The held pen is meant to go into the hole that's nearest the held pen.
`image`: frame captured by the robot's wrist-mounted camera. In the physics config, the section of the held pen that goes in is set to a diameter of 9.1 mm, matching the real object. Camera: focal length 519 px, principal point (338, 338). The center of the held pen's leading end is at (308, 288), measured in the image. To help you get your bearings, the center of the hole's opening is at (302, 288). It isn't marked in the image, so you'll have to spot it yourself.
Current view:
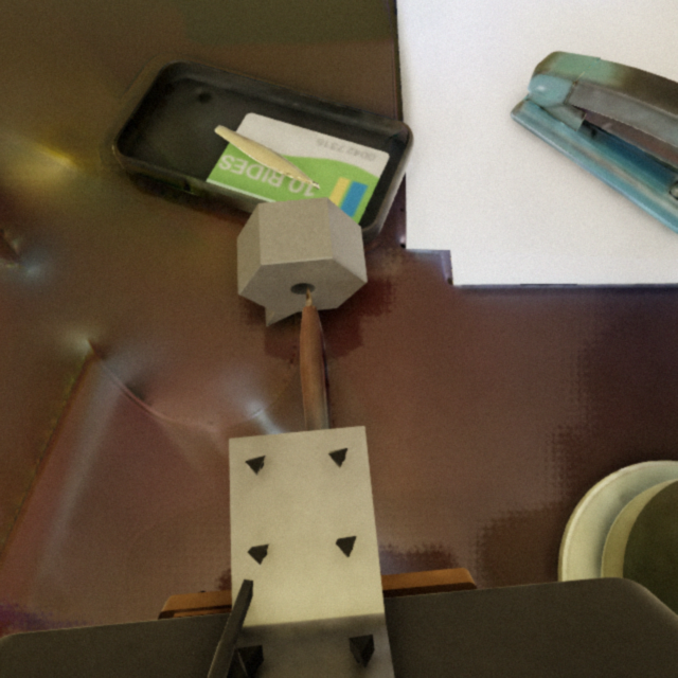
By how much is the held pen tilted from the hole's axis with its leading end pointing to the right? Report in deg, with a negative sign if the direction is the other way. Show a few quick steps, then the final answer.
Leading end at (308, 288)
30 mm back along its center line: (314, 361)
If it were straight, that would be at (313, 359)
The difference has a component of 0.5 px to the right
At about 2.66 px/mm, that's 0.5 / 2.66 = 0.2 mm
Its rear end leans asin(0.2 / 30) = 0° that way
Final answer: 0

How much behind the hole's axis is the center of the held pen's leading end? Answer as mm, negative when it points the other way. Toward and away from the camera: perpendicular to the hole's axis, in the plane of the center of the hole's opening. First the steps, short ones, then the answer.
Leading end at (308, 288), hole at (302, 288)
Gap along the axis ≈ 2.9 mm
Pushed straight in, it lands at (307, 281)
Its miss has a component of 7.1 px toward the viewer
Scale that way ≈ 1.13 px/mm
Offset = 7.1 / 1.13 = 6.3 mm
Final answer: -6.3

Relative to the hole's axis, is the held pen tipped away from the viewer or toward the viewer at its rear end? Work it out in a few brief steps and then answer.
If it were straight, the held pen would be seen about 64° from end-on
It's seen about 68° from end-on
Its rear end leans 68 - 64 = 4° away from the viewer, so its leading end points toward the viewer
Final answer: away

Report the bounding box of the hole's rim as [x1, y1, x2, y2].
[290, 283, 315, 294]

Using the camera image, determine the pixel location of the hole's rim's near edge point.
(302, 283)

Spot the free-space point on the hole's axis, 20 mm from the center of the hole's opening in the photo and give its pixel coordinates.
(306, 334)

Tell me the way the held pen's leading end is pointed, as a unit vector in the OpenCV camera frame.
[-0.09, -0.96, 0.28]

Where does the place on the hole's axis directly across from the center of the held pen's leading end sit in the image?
(303, 295)
